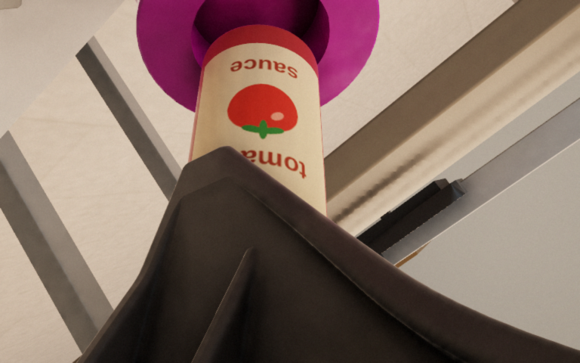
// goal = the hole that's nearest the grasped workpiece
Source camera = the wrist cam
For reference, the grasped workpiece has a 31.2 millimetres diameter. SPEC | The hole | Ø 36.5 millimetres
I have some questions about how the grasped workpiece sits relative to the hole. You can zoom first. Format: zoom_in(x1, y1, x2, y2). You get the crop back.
zoom_in(180, 0, 470, 290)
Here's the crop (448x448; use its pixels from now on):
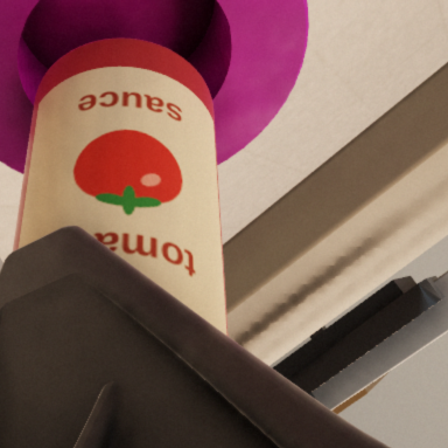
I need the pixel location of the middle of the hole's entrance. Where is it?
(126, 61)
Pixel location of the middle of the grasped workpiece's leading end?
(124, 109)
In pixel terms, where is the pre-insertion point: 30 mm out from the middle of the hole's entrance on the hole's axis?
(148, 184)
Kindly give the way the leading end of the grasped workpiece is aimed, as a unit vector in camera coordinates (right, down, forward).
[-0.01, -0.77, 0.63]
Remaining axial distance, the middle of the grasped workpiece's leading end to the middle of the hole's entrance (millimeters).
2.3 mm
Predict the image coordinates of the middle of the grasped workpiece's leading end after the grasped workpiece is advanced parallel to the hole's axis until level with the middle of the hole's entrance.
(123, 101)
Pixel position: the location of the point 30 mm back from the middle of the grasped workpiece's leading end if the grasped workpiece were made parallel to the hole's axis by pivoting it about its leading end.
(146, 235)
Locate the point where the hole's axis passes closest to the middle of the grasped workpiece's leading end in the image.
(127, 69)
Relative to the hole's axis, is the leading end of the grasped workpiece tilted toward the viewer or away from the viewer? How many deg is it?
Away, 0.8°
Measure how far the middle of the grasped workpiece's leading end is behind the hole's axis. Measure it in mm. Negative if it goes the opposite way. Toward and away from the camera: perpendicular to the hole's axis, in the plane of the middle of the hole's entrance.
+8.2
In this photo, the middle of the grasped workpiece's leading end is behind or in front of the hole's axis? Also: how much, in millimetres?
Behind, 8.2 mm
